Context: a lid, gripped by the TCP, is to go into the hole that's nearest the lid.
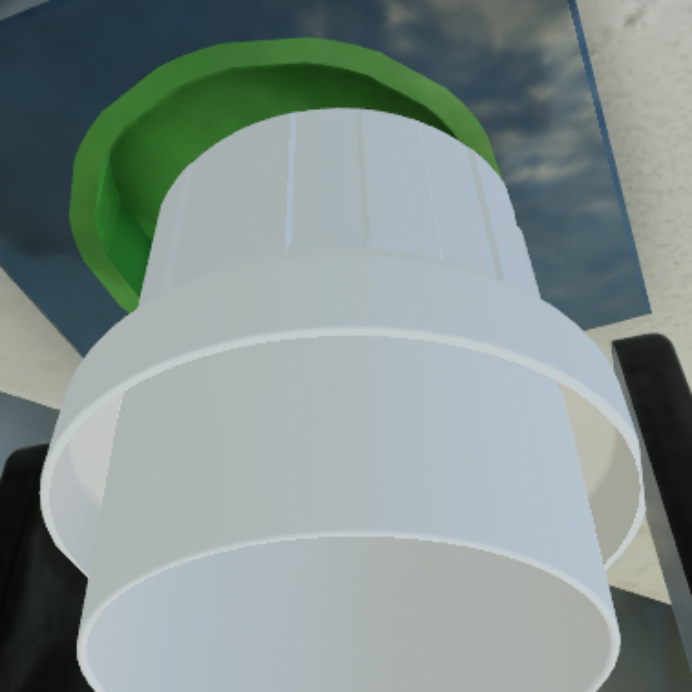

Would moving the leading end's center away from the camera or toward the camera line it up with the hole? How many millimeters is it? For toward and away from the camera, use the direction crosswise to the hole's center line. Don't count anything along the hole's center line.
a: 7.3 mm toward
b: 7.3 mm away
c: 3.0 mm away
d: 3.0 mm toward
d
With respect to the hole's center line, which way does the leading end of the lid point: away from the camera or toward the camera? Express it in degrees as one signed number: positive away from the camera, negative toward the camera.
0
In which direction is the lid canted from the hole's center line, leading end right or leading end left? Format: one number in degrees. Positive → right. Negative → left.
1
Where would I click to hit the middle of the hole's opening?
(288, 225)
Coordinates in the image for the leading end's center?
(337, 251)
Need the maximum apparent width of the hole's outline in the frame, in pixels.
385 px
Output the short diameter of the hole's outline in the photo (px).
285 px
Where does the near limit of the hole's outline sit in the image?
(281, 61)
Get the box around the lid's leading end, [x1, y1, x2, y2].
[157, 104, 518, 364]
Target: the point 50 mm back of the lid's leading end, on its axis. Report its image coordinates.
(344, 541)
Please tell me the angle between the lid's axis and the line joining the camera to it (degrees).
44 deg
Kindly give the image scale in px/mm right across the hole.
6.2
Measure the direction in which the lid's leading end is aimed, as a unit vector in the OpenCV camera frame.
[-0.01, -0.66, 0.75]
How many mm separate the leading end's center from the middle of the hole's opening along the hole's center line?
3.1 mm
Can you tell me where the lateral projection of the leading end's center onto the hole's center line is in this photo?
(288, 238)
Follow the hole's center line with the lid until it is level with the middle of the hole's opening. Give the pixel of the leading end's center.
(336, 237)
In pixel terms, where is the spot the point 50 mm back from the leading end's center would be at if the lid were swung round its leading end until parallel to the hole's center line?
(350, 540)
